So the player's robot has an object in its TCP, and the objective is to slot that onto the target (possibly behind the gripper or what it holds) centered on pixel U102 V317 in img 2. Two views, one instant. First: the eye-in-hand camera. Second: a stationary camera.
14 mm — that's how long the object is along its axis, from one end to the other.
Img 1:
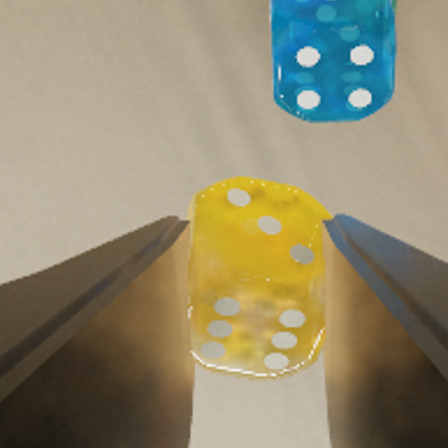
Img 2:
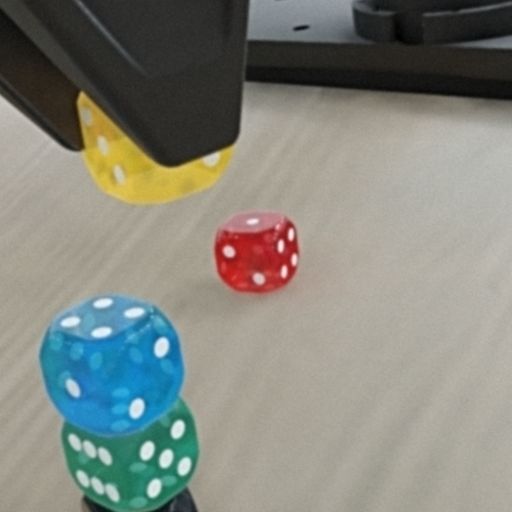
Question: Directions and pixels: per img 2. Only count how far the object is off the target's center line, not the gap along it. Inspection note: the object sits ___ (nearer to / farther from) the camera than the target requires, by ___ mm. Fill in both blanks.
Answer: Nearer to, 4 mm
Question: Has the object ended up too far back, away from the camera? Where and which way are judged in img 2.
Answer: No
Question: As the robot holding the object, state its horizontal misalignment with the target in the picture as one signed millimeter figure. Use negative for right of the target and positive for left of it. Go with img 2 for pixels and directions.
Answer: -10 mm
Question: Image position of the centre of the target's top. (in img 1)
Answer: (334, 78)
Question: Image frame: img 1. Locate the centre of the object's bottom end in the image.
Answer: (252, 225)
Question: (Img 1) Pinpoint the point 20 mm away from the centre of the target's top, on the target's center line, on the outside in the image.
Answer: (351, 197)
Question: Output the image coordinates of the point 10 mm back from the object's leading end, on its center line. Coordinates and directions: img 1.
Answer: (252, 300)
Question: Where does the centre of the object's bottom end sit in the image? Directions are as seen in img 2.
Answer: (162, 183)
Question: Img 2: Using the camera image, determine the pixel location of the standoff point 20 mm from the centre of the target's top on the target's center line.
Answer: (73, 173)
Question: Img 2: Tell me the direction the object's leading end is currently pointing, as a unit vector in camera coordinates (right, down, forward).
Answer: [0.18, 0.91, 0.36]
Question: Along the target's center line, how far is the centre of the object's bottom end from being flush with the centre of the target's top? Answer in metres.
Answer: 0.018 m
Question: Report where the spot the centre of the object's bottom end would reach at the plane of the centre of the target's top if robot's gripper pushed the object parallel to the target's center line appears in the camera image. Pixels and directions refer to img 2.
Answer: (185, 315)
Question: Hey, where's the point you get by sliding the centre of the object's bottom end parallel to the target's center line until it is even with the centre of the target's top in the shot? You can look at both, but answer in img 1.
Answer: (250, 118)
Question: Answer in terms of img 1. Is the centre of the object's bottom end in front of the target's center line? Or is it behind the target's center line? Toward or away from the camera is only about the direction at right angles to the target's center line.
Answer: behind
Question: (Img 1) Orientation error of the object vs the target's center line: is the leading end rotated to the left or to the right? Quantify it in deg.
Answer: right, 1 deg
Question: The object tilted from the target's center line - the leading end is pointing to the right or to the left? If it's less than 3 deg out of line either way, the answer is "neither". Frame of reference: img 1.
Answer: neither
